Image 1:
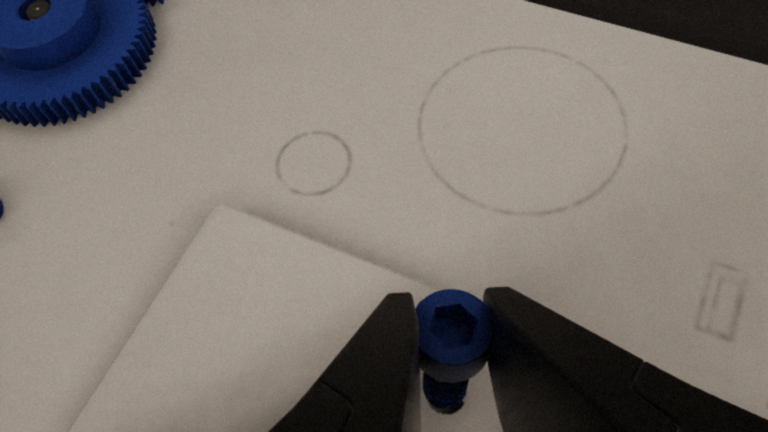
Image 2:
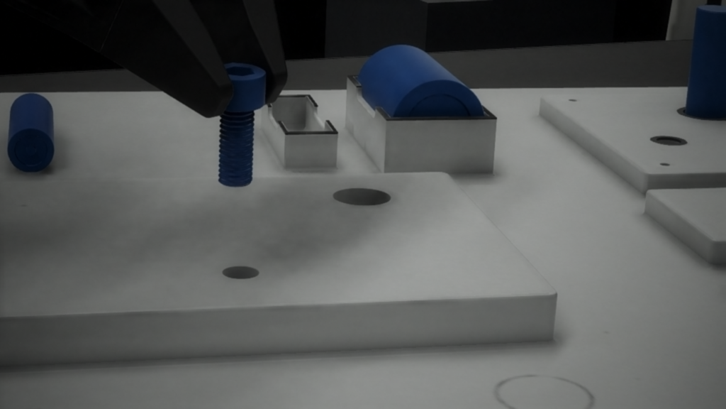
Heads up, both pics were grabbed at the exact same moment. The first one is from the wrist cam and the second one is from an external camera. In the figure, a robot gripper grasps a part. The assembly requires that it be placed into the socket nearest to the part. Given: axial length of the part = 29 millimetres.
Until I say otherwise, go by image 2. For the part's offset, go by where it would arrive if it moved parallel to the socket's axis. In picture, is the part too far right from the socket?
No
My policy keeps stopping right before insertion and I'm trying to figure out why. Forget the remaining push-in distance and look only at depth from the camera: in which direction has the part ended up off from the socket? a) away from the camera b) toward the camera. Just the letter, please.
a
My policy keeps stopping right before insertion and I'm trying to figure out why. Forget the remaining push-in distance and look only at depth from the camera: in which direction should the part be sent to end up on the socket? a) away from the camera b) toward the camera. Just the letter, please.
b
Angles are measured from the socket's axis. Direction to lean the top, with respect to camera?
Away from the camera.
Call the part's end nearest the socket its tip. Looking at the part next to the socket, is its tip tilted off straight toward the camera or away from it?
Its tip is tilted off away from the camera.
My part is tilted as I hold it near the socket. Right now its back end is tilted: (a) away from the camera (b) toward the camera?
b
